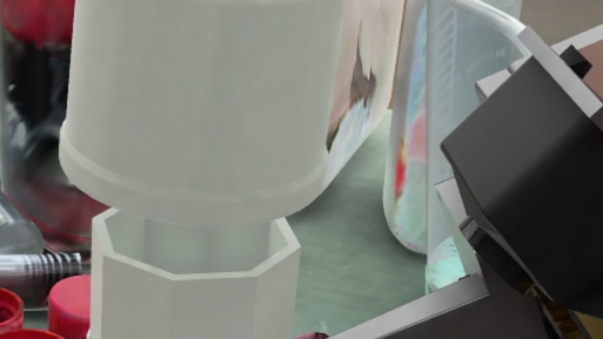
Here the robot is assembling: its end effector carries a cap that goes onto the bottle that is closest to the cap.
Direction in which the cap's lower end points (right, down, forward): [-0.08, 0.85, 0.53]
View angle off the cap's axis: 65°
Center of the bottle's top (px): (195, 231)
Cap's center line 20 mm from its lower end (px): (208, 8)
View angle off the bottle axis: 64°
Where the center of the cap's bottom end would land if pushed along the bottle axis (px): (186, 241)
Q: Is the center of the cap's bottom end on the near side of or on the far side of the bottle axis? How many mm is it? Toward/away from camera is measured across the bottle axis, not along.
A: Near side, 2.6 mm
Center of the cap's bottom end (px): (190, 172)
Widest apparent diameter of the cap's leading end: 266 px
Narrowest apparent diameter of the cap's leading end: 113 px
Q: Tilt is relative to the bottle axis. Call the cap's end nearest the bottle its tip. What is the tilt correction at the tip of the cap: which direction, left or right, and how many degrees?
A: Right, 3°
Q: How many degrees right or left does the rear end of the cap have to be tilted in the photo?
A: 3° left.
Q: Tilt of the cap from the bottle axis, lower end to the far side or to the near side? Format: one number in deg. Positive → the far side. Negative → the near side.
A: 1
